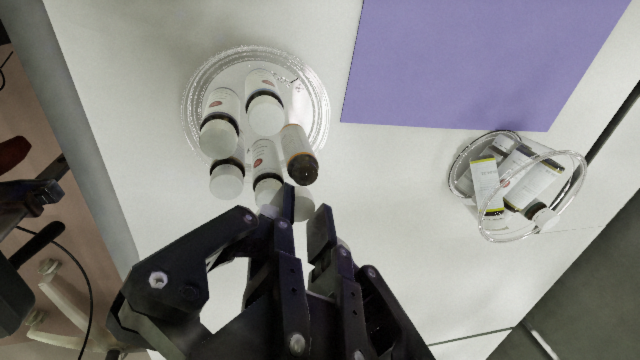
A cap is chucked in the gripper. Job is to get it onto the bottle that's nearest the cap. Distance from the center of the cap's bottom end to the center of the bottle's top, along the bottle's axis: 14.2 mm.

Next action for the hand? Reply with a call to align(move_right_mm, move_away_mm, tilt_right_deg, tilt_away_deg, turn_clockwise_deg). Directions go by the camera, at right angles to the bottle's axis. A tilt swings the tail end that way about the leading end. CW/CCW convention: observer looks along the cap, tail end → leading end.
align(10.2, -6.3, 1, 5, 0)
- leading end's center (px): (297, 198)
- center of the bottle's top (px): (305, 175)
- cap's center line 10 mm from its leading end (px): (298, 206)
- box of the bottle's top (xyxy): [293, 165, 318, 186]
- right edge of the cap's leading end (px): (311, 194)
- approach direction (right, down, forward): [-0.22, -0.56, 0.80]
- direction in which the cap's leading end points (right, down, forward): [-0.19, -0.50, 0.85]
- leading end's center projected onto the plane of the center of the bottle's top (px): (294, 186)
